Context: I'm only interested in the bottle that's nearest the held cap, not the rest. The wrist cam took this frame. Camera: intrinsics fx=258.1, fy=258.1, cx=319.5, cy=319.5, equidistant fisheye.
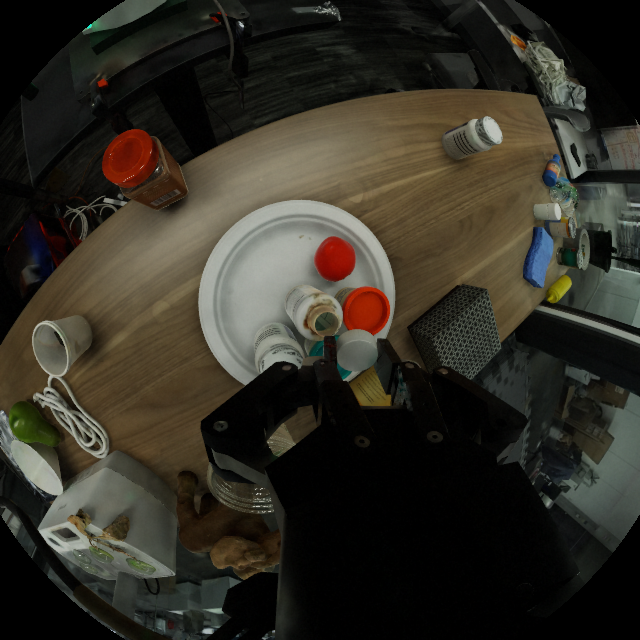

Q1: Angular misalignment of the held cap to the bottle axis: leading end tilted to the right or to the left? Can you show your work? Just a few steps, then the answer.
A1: Leading end at (355, 345)
10 mm back along its center line: (357, 355)
If it were straight, that would be at (361, 351)
The difference has a component of 3.8 px to the left
At about 1.48 px/mm, that's 3.8 / 1.48 = 2.6 mm
Its rear end leans asin(2.6 / 10) = 15° that way, so its leading end points to the right
Answer: right
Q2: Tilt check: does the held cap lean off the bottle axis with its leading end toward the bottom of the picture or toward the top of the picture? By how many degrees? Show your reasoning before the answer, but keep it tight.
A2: Leading end at (355, 345)
10 mm back along its center line: (357, 355)
If it were straight, that would be at (361, 351)
The difference has a component of 4.6 px toward the bottom of the picture
At about 1.48 px/mm, that's 4.6 / 1.48 = 3.1 mm
Its rear end leans asin(3.1 / 10) = 18° that way, so its leading end points toward the top of the picture
Answer: 18° up
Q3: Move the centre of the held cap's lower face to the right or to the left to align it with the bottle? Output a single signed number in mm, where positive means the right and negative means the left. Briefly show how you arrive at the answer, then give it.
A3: Leading end at (355, 345), bottle at (327, 324)
Gap along the axis ≈ 37.1 mm
Pushed straight on, it lands at (337, 330)
Its miss has a component of 11.0 px to the right
Scale that way ≈ 1.23 px/mm
Offset = 11.0 / 1.23 = 8.9 mm
Answer: -8.9
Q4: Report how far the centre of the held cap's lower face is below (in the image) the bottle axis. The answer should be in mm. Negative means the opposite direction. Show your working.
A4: Leading end at (355, 345), bottle at (327, 324)
Gap along the axis ≈ 37.1 mm
Pushed straight on, it lands at (337, 330)
Its miss has a component of 6.7 px toward the bottom of the picture
Scale that way ≈ 1.23 px/mm
Offset = 6.7 / 1.23 = 5.4 mm
Answer: 5.4
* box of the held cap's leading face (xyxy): [335, 328, 376, 361]
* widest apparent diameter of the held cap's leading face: 41 px
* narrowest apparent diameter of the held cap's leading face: 32 px
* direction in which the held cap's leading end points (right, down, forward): [0.02, -0.54, 0.84]
